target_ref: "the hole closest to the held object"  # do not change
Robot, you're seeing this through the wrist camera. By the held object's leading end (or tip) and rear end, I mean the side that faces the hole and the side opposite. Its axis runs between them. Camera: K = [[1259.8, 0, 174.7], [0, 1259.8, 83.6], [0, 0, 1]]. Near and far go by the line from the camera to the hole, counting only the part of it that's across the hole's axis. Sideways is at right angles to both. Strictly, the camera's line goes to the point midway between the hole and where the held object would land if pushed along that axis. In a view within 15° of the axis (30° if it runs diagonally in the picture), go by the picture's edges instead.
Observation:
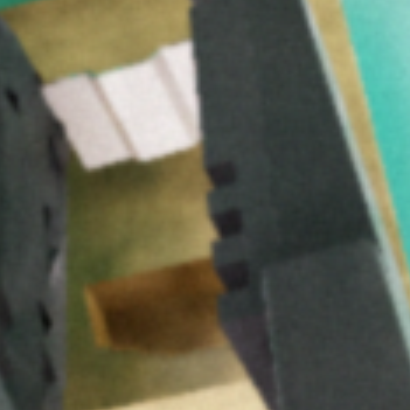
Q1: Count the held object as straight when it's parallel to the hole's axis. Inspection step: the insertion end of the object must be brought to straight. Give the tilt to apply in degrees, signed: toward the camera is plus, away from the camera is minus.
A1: -14°
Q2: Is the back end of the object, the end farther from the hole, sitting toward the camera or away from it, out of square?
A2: Away from it
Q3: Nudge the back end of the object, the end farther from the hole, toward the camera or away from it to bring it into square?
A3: Toward the camera
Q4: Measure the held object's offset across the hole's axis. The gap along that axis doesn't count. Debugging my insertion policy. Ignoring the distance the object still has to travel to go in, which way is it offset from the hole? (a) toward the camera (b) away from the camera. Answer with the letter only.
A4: b
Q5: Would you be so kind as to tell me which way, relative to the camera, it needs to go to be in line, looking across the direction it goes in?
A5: Toward the camera
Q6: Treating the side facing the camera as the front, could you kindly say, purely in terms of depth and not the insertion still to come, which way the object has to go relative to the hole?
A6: Toward the front
